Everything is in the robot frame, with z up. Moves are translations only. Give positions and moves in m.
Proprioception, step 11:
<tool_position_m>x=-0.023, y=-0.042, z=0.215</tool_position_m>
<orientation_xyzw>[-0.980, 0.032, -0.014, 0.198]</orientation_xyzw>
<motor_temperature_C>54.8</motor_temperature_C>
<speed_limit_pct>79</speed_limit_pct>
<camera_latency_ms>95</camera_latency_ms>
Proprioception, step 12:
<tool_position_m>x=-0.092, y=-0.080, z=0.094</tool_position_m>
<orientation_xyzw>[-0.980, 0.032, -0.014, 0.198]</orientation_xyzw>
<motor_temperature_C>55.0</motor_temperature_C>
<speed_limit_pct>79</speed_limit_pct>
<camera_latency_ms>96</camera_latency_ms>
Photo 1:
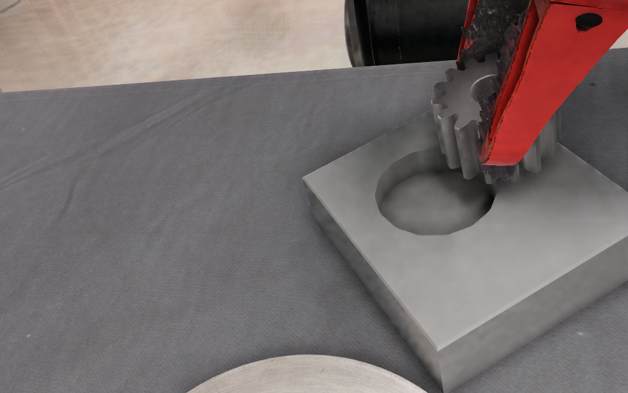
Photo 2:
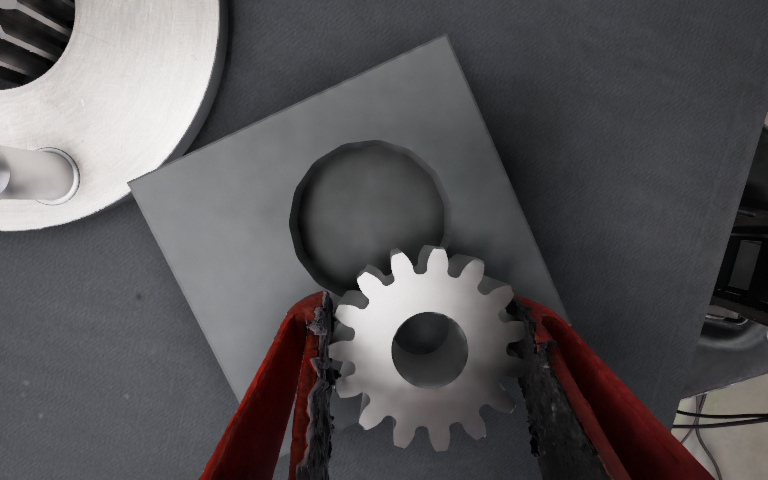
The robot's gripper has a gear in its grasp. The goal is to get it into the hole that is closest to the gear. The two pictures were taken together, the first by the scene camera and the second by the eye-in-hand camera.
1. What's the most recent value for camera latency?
96 ms
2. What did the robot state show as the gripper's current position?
x=-0.092, y=-0.080, z=0.094
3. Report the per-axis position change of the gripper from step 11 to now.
x=-0.069, y=-0.038, z=-0.121
